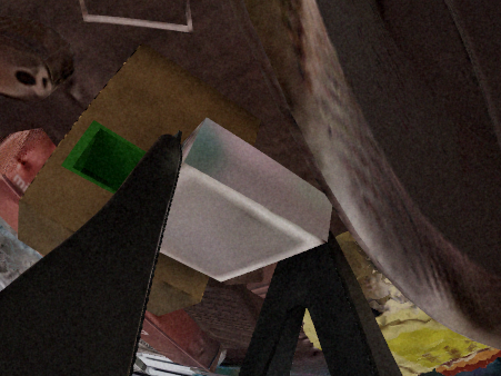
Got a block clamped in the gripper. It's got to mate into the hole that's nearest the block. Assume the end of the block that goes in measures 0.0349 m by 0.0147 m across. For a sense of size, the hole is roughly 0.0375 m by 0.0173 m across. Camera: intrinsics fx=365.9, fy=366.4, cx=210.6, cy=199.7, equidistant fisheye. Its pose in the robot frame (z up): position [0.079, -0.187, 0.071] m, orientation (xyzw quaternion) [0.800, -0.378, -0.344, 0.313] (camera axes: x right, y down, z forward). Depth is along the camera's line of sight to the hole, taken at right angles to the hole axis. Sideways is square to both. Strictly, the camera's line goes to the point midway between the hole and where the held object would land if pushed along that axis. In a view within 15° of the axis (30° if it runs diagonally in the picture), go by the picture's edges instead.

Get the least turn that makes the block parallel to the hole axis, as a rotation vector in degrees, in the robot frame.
[0, 1, 1]
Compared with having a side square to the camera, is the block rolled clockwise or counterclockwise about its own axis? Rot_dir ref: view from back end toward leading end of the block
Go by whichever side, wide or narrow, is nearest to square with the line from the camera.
counterclockwise
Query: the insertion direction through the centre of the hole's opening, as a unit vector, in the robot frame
[-1.00, 0.00, 0.00]
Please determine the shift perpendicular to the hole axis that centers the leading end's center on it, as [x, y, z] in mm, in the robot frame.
[0.0, 19.6, -11.2]
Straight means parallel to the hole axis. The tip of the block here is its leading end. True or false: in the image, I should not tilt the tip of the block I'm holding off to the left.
True
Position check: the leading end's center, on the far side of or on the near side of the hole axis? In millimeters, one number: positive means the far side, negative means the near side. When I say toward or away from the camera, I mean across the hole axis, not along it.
-6
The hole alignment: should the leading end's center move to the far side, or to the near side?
far side
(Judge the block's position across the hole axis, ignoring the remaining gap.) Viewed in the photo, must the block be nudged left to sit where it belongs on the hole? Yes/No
Yes
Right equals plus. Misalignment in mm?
22 mm
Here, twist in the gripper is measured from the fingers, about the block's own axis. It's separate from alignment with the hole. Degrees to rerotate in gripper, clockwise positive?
-4°
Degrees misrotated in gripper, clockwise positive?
+4°
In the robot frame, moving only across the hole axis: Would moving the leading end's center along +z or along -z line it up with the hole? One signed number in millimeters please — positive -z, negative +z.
11
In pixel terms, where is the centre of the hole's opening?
[138, 178]
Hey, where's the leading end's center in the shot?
[178, 240]
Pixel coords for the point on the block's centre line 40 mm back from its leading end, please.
[258, 188]
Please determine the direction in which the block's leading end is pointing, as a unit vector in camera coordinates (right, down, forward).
[-0.49, 0.36, 0.79]
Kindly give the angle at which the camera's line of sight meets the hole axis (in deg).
33 degrees
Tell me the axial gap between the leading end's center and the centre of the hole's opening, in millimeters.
0 mm
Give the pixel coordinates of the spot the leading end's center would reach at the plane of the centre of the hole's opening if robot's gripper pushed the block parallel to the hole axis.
[178, 240]
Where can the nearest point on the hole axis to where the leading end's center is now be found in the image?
[138, 178]
